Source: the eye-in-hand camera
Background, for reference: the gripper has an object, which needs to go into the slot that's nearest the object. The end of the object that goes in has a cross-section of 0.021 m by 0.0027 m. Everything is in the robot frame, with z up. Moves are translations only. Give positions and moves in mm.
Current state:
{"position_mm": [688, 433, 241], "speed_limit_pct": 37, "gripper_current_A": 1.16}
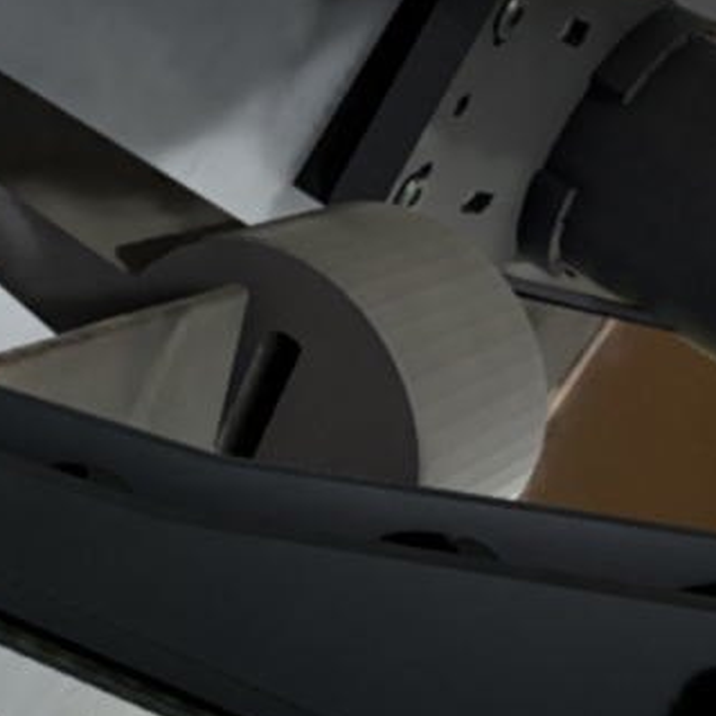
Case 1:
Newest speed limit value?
37%
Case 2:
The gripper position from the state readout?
[688, 433, 241]
